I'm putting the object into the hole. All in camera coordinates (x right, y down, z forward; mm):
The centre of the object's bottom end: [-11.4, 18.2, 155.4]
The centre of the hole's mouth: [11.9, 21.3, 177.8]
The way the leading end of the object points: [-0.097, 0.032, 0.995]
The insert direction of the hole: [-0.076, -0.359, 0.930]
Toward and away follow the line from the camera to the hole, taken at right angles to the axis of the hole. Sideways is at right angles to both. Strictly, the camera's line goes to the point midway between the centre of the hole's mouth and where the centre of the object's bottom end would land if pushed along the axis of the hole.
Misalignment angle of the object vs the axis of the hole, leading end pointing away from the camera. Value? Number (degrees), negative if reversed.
22
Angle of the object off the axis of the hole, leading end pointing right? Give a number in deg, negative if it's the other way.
-5
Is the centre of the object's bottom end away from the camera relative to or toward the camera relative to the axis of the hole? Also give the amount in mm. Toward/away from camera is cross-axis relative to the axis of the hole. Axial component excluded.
Toward, 14.3 mm
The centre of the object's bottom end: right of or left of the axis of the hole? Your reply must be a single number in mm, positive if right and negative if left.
-22.9
